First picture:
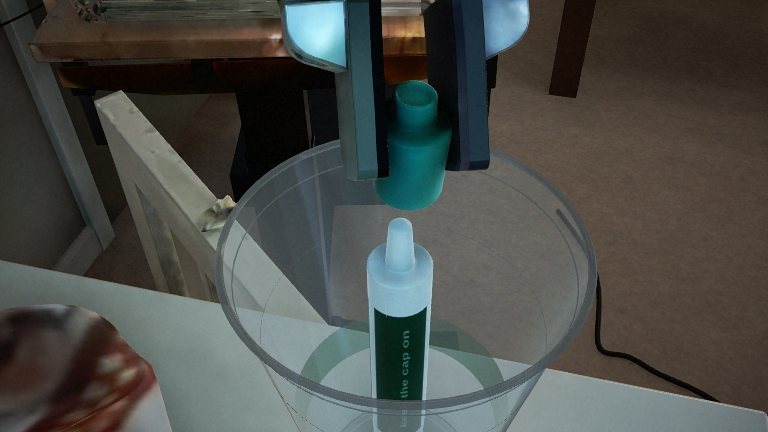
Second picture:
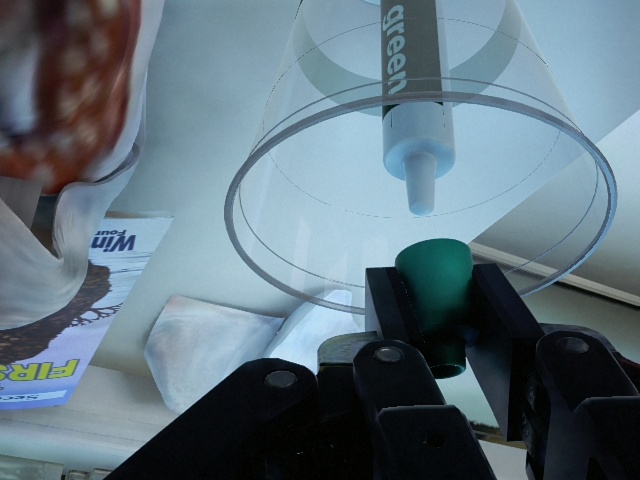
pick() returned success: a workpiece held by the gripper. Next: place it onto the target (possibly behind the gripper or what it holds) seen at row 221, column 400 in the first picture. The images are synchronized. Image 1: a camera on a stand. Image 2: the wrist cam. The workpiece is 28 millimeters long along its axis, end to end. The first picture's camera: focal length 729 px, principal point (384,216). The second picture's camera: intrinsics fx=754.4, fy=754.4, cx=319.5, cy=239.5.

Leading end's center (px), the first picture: (407,185)
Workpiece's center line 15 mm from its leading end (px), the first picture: (411,138)
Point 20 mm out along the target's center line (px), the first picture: (401,159)
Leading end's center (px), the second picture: (432,255)
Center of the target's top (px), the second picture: (422,213)
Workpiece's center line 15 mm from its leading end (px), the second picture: (437,316)
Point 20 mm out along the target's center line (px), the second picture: (426,287)
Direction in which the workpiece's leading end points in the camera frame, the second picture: [-0.01, -0.88, 0.48]
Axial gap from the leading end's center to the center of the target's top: 11.7 mm
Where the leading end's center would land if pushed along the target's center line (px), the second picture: (429,212)
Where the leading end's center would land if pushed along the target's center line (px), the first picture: (406,219)

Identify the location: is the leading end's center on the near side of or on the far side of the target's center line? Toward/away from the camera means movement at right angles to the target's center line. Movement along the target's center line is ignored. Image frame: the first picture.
Far side

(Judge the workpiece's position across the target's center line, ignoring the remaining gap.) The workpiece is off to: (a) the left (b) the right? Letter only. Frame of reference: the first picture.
b

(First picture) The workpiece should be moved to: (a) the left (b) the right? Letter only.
a

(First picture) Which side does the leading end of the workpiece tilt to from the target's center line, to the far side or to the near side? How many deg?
4° to the far side

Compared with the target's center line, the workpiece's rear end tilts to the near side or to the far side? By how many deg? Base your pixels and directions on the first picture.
4° to the near side

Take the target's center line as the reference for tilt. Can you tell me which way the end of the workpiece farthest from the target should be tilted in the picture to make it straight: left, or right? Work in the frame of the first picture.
Left

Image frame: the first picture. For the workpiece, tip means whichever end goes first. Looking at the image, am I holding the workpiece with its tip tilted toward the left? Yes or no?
Yes

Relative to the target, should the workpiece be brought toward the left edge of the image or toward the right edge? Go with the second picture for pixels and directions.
It should be brought toward the left edge.

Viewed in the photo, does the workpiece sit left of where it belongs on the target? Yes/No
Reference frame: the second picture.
No
